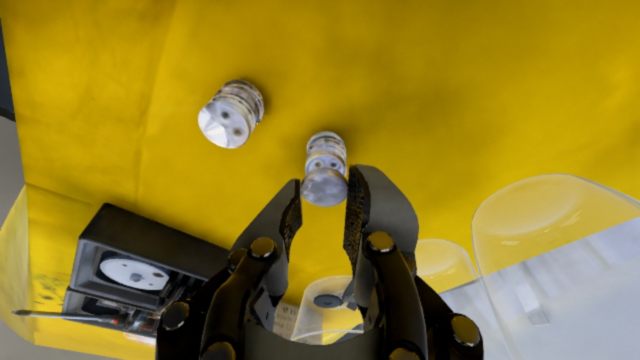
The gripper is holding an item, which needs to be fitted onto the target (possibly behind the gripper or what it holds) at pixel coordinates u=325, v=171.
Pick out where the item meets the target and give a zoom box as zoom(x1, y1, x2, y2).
zoom(270, 130, 370, 230)
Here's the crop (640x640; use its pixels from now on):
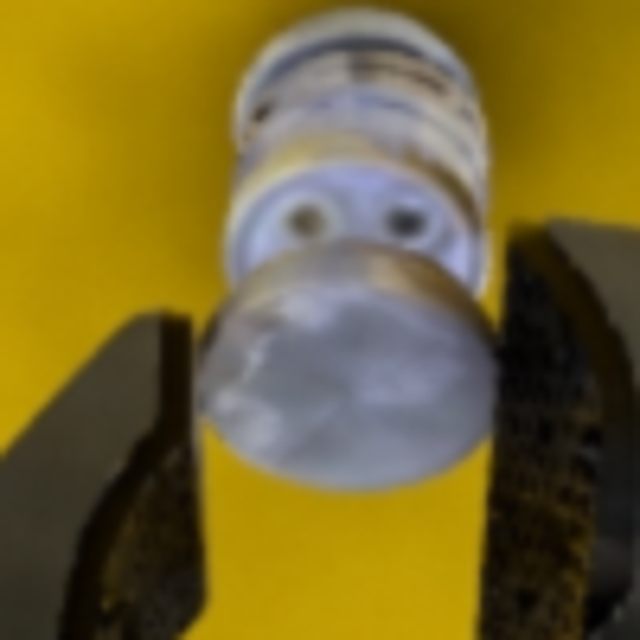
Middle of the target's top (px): (355, 266)
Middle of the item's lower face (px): (352, 340)
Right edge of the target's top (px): (492, 269)
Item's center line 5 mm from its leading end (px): (351, 382)
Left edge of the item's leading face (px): (216, 336)
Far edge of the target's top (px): (353, 365)
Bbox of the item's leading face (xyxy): [217, 237, 488, 432]
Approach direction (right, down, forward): [0.03, -0.67, 0.74]
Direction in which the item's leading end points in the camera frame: [0.05, -0.69, 0.72]
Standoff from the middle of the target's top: 0.017 m
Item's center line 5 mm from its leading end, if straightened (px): (351, 381)
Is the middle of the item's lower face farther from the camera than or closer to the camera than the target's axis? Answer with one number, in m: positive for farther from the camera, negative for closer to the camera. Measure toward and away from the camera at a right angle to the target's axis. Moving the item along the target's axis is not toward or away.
-0.006
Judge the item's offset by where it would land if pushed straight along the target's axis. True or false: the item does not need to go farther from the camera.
False
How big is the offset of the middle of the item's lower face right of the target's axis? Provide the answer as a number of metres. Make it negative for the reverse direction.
0.000
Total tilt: 2 degrees
